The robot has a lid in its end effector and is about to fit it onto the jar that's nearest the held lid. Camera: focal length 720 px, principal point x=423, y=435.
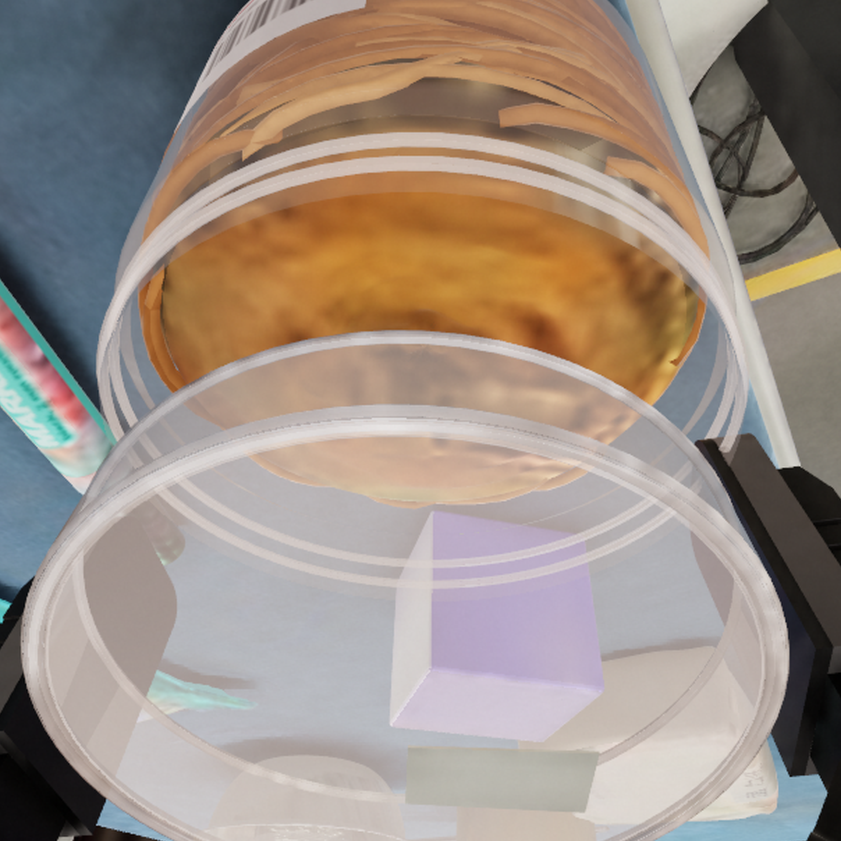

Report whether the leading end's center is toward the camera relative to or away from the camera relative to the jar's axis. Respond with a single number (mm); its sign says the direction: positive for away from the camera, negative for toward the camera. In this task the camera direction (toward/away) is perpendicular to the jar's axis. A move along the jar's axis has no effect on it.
13.3
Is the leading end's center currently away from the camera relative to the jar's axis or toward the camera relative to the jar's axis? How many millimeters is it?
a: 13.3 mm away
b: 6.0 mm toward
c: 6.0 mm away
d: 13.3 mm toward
a
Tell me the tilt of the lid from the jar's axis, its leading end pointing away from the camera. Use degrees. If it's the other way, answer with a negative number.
16
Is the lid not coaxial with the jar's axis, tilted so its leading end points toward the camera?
no
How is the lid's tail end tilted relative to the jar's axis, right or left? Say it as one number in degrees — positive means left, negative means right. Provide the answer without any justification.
0
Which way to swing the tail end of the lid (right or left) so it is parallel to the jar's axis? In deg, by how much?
0°
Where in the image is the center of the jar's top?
x=420, y=446
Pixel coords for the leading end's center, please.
x=408, y=622
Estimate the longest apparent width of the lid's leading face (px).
670
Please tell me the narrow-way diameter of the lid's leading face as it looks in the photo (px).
466
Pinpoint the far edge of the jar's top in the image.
x=414, y=590
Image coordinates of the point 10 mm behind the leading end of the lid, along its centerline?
x=405, y=689
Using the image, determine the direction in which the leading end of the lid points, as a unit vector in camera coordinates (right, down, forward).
[0.01, -0.57, 0.82]
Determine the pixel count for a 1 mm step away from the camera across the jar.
4.8
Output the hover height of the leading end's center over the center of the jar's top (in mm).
18.2
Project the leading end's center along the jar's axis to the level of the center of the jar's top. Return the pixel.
x=413, y=503
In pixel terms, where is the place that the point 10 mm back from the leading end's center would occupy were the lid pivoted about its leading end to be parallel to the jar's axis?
x=405, y=701
